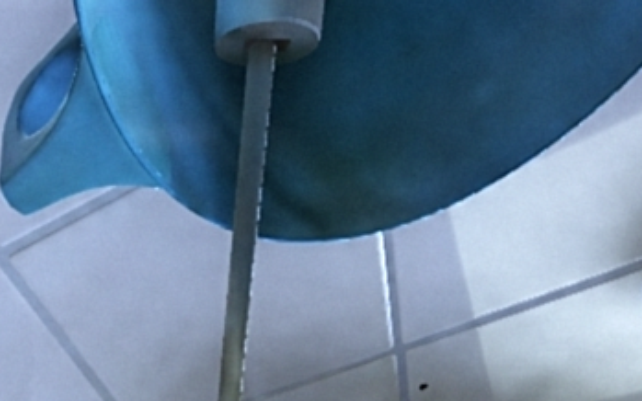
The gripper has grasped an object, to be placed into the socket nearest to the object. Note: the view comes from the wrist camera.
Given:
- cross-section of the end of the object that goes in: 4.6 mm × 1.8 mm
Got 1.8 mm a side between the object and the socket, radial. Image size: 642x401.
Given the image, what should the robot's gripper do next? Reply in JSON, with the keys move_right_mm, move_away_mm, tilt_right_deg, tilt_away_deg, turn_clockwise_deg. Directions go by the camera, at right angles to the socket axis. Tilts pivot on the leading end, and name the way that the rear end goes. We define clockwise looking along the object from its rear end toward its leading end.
{"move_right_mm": 0.7, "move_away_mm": 4.1, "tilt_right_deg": 0, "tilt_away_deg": 1, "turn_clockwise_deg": 19}
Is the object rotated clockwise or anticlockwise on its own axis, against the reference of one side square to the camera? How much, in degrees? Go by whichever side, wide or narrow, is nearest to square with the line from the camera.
Hard to tell from this view: somewhere between 3° anticlockwise and 35° anticlockwise. I'd look again from closer, or from another side.
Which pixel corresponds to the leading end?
[262, 43]
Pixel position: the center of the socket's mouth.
[265, 45]
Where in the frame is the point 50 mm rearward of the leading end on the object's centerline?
[235, 343]
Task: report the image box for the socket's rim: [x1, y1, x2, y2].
[240, 38, 292, 52]
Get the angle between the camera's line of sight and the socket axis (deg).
70°
